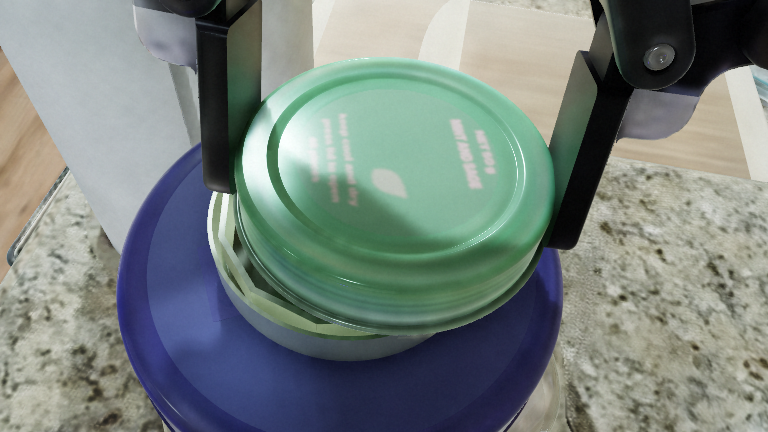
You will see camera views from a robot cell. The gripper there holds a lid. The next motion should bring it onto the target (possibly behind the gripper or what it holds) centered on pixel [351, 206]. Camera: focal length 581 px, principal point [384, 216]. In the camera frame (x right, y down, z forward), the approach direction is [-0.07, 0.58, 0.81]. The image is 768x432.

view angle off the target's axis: 37°
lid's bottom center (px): [392, 196]
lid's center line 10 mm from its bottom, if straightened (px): [395, 168]
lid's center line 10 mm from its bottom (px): [396, 166]
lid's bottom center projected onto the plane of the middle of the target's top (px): [390, 208]
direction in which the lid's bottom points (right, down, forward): [-0.08, 0.62, 0.78]
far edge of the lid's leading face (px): [397, 95]
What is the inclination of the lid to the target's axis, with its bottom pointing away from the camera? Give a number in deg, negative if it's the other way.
-3
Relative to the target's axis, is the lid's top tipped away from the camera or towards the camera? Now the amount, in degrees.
3° away
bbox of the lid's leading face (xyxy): [234, 94, 546, 337]
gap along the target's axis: 4.9 mm
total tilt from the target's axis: 3°
